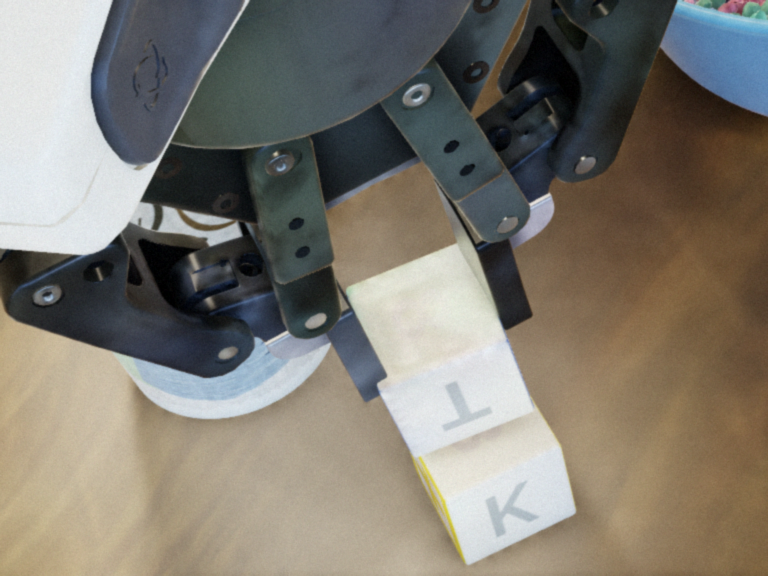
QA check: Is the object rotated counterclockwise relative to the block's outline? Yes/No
No

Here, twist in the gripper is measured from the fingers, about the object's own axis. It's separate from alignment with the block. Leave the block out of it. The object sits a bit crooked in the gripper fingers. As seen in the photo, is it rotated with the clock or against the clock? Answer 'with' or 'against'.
with

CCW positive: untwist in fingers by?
+8°

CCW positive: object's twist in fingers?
-8°

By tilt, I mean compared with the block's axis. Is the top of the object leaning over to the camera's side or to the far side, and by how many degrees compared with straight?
To the camera's side, 6 degrees.

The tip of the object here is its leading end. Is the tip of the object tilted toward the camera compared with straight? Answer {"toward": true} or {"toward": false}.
{"toward": false}

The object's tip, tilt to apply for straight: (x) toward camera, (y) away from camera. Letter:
x

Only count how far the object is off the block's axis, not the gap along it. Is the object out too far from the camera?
Yes

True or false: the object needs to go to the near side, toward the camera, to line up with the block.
True

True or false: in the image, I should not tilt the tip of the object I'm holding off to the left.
False

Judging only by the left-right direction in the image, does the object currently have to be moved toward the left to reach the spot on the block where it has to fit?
No

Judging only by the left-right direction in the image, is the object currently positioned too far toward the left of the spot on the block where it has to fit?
Yes
